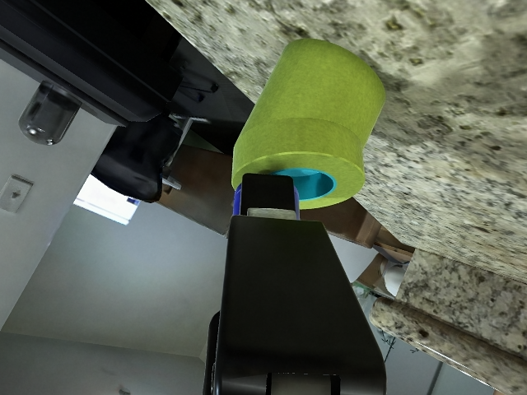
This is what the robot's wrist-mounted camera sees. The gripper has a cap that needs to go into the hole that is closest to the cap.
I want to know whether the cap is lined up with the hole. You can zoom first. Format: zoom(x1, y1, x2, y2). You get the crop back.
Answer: zoom(170, 60, 400, 290)
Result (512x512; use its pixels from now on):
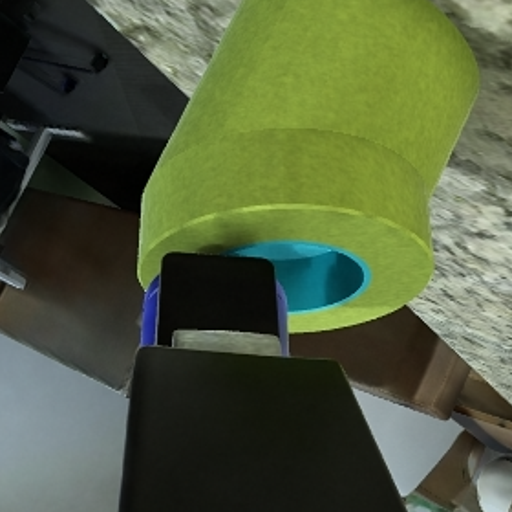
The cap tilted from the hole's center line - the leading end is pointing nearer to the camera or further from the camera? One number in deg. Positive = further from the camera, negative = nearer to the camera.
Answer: +20
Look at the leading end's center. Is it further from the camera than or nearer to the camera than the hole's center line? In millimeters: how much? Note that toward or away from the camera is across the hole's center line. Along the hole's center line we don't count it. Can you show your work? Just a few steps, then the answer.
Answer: Leading end at (215, 306), hole at (283, 280)
Gap along the axis ≈ 8.0 mm
Pushed straight in, it lands at (216, 273)
Its miss has a component of 7.9 px nearer to the camera
Scale that way ≈ 1.94 px/mm
Offset = 7.9 / 1.94 = 4.1 mm
=> nearer, 4.1 mm
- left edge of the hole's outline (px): (204, 280)
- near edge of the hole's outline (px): (286, 244)
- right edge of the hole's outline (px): (363, 281)
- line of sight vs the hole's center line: 65°
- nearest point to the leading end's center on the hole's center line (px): (284, 314)
